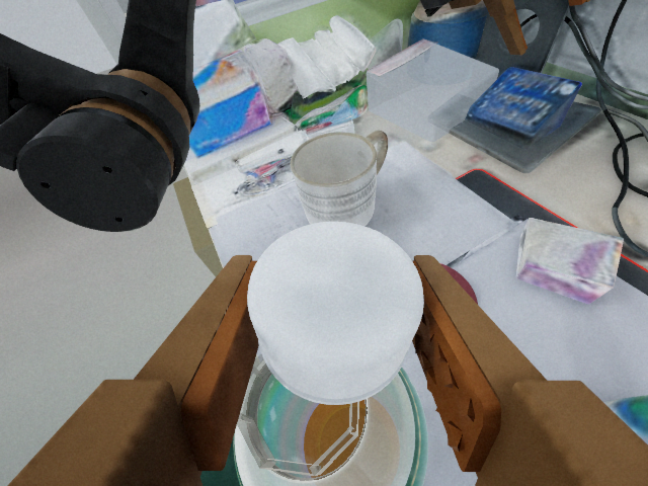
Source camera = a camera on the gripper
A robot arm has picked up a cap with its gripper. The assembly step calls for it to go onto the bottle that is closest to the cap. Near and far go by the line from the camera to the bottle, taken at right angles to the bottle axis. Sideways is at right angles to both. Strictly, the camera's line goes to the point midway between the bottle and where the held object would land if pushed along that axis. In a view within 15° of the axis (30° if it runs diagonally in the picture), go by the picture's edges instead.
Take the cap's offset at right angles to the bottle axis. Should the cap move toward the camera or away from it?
toward
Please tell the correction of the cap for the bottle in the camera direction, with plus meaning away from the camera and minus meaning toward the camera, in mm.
-7 mm
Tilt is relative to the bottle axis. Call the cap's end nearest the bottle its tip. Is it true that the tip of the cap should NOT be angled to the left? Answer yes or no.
yes
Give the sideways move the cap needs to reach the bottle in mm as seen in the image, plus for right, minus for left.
-13 mm
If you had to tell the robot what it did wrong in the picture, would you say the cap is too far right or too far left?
I'd say it's too far right.
